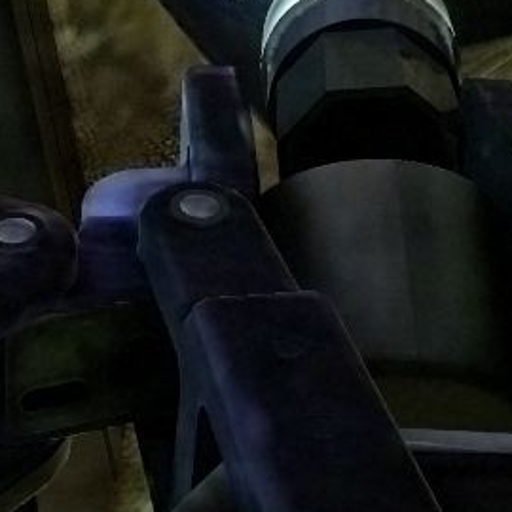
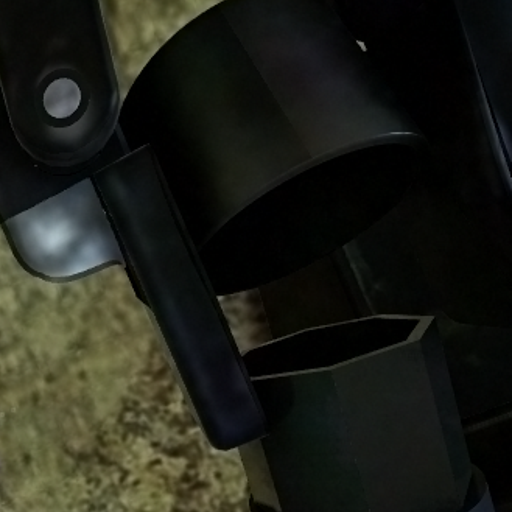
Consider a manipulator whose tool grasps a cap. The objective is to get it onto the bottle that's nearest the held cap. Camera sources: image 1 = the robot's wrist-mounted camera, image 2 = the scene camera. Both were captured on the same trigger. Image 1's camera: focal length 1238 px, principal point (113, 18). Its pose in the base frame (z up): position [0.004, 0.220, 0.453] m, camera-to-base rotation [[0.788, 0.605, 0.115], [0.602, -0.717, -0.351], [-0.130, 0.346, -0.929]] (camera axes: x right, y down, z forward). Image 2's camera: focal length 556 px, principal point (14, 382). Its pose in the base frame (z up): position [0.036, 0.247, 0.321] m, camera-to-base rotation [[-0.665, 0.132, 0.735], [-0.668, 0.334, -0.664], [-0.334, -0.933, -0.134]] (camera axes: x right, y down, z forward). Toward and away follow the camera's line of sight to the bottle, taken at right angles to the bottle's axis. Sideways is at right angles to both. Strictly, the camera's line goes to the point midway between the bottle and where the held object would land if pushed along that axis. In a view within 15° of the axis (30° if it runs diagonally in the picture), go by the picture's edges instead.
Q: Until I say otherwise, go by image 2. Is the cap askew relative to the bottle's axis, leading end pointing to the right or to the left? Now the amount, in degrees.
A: 12° right
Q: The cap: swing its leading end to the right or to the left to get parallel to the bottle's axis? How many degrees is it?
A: 12° left
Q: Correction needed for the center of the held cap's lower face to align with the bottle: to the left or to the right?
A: left
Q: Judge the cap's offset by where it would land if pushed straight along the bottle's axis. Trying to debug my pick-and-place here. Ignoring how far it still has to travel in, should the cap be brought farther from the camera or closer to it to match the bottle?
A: Closer
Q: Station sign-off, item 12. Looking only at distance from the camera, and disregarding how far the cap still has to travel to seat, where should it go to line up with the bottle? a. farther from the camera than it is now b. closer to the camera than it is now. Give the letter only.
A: b
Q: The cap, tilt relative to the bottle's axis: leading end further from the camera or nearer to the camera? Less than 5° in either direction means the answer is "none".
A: nearer
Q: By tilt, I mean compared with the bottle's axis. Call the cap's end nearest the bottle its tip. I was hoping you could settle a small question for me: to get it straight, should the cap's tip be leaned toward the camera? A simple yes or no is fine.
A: No
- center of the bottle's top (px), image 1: (372, 173)
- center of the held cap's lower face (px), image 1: (367, 236)
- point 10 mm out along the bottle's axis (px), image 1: (377, 209)
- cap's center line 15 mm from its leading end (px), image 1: (378, 347)
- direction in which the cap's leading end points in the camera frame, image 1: [0.05, -0.73, 0.68]
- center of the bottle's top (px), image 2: (316, 345)
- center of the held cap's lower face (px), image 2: (296, 230)
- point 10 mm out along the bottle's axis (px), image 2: (297, 275)
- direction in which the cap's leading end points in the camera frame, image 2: [0.30, 0.90, -0.33]
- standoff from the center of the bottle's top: 15.6 mm
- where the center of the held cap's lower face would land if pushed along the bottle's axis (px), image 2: (326, 341)
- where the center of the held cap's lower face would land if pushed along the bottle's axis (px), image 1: (360, 177)
